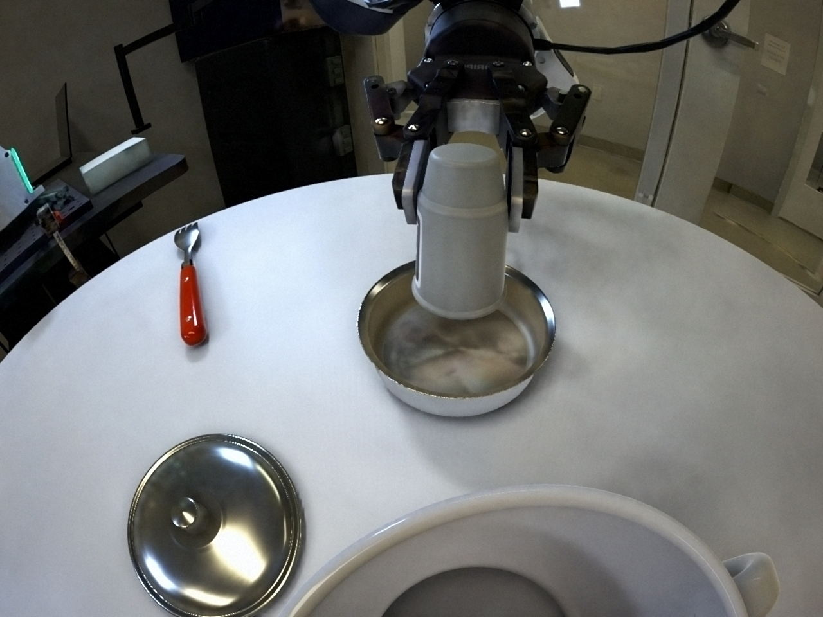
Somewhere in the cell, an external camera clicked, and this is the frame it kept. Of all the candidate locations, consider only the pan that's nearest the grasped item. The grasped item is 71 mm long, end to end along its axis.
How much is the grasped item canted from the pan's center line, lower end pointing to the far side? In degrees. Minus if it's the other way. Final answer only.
-2
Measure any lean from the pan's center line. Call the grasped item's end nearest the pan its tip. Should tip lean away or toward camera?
away
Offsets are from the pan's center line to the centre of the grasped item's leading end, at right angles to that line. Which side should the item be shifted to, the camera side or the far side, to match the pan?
The camera side, 7.9 mm.
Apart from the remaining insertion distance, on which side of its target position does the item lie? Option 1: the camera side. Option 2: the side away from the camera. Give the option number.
2
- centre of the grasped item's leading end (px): (459, 289)
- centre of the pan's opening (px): (457, 313)
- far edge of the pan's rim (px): (459, 255)
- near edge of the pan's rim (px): (452, 396)
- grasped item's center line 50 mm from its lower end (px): (463, 196)
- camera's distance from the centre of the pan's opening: 18.3 cm
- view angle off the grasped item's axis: 51°
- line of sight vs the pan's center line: 45°
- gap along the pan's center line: 8.4 mm
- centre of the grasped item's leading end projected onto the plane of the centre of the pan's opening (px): (458, 302)
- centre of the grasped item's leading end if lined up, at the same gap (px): (457, 300)
